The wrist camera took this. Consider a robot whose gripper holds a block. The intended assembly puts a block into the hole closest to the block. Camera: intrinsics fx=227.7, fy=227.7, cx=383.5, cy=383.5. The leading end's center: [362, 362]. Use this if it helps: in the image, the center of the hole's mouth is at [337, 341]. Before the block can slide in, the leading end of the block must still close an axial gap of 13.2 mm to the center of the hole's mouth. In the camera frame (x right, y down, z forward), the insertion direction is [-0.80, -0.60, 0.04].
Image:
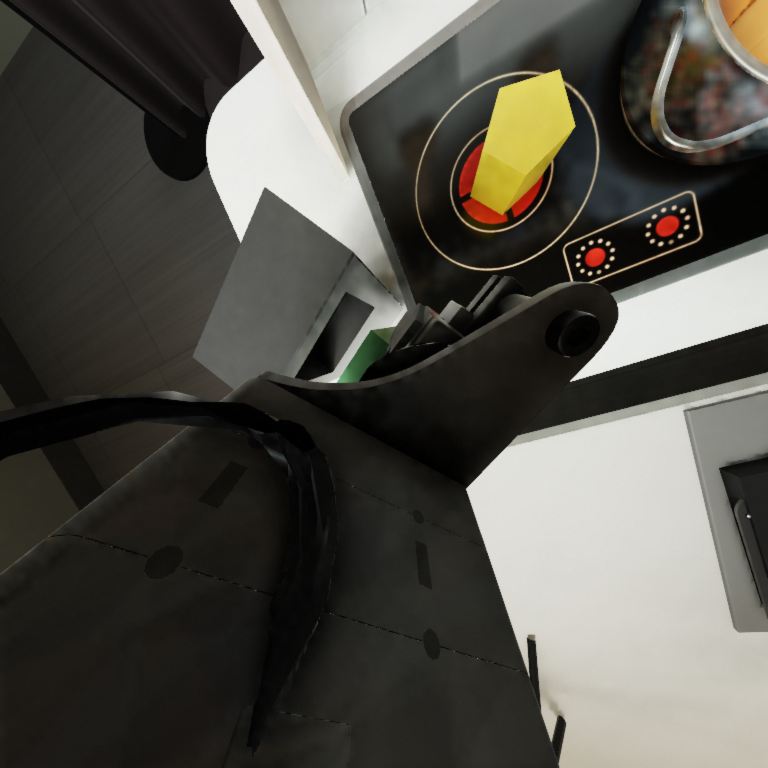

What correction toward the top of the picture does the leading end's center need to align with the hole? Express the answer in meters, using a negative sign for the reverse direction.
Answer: 0.0005
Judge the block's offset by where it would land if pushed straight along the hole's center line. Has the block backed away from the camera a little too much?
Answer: Yes
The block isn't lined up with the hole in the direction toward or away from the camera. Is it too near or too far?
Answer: Too far
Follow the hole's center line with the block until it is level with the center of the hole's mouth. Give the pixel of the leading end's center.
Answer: [339, 344]
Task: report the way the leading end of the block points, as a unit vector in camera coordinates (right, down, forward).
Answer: [-0.78, -0.63, 0.06]
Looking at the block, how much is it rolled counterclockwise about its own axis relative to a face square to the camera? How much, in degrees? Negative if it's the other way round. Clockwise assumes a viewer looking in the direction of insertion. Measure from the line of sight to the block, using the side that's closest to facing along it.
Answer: 22
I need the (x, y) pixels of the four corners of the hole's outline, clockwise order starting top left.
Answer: [345, 291], [374, 307], [333, 372], [288, 387]
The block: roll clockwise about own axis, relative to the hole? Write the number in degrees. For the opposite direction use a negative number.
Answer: -7
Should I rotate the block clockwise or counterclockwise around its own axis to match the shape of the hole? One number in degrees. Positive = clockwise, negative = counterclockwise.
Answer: 7
